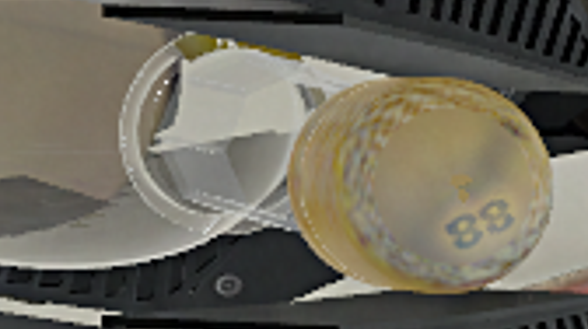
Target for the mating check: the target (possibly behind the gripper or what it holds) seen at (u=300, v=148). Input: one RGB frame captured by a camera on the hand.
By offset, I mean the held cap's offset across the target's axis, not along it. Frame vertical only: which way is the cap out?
Toward the bottom

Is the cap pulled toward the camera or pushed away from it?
pushed

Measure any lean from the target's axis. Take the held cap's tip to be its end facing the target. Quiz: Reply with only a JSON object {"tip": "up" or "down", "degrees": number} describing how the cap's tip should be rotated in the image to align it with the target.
{"tip": "up", "degrees": 4}

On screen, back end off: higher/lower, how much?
Higher, 4°

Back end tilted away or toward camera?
toward

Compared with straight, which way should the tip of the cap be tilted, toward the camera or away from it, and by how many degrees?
Toward the camera, 17°
